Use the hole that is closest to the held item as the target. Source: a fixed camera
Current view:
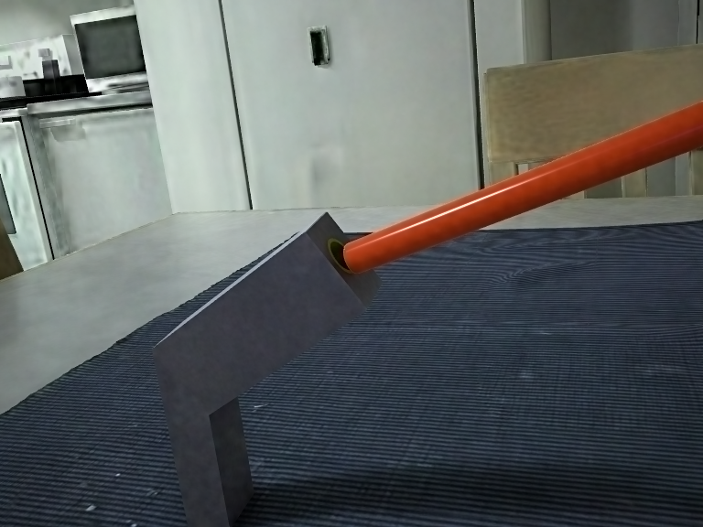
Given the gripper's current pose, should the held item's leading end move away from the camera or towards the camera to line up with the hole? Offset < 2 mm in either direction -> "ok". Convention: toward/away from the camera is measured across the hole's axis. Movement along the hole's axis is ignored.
Away
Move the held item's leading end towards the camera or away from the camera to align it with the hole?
Away
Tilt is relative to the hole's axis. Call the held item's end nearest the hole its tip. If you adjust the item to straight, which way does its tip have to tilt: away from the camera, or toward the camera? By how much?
Toward the camera, 6 degrees
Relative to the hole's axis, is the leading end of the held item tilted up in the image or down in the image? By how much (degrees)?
Up, 12 degrees
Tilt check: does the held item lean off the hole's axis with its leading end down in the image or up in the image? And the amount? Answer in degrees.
Up, 12 degrees
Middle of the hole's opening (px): (341, 255)
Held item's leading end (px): (352, 258)
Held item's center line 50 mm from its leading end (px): (534, 188)
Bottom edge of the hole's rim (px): (351, 269)
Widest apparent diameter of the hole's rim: 34 px
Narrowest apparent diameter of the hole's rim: 14 px
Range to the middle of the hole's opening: 18.1 cm
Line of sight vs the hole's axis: 65 degrees
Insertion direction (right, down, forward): [-0.74, 0.53, 0.41]
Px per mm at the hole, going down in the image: 3.8
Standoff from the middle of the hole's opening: 3.6 mm
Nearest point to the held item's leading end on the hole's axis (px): (352, 248)
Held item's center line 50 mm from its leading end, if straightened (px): (514, 143)
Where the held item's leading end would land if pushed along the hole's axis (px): (342, 266)
